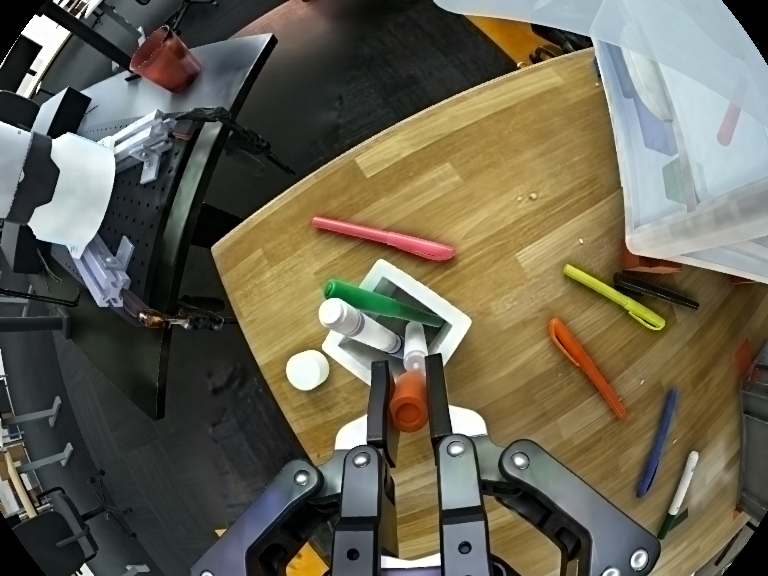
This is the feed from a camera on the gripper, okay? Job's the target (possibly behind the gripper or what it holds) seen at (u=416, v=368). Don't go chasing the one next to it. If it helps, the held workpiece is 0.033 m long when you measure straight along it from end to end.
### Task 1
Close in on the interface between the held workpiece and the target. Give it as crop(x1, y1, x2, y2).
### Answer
crop(360, 330, 460, 430)
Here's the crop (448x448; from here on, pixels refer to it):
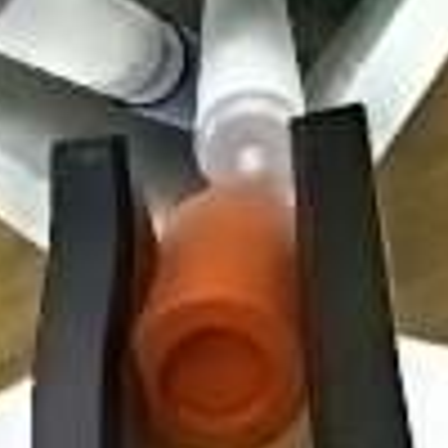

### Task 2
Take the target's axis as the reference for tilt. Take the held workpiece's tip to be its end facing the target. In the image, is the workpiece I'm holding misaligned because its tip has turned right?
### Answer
No

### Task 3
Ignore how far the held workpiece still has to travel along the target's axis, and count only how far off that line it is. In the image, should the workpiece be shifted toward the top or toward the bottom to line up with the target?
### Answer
Toward the top

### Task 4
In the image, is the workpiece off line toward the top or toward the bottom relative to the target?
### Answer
Toward the bottom

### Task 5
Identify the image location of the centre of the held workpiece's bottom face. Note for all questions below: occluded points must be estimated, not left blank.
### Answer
[235, 258]

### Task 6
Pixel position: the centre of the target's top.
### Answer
[252, 172]

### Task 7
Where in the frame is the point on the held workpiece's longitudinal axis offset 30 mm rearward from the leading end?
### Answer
[218, 366]

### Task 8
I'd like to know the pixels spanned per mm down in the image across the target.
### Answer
8.4

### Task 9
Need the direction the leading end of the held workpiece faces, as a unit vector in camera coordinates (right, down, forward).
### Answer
[0.13, 0.03, 0.99]

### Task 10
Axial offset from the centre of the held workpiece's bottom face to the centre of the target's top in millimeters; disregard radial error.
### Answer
Hard to tell from nearly end-on: roughly 13 to 30 mm. A look from the side would help.

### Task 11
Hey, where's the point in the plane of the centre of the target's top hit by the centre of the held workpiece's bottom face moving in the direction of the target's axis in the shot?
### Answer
[248, 209]

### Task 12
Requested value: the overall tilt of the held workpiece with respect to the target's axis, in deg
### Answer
2°
